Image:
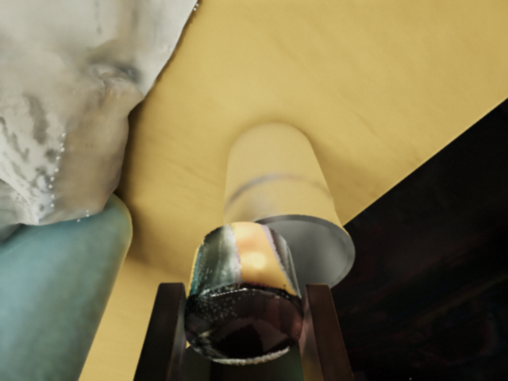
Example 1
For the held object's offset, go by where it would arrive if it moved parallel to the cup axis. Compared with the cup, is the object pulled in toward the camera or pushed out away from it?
Pulled in

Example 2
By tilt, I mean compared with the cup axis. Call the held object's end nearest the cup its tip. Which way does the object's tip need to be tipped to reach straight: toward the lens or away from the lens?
Toward the lens, by 10.1°.

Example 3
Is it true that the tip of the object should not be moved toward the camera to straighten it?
No

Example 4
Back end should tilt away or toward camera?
away

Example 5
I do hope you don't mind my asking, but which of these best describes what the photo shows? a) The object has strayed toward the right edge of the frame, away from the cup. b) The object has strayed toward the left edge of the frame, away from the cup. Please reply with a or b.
b

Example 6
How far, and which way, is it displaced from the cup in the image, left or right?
17.0 mm left

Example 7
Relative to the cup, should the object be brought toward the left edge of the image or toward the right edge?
It should be brought toward the right edge.
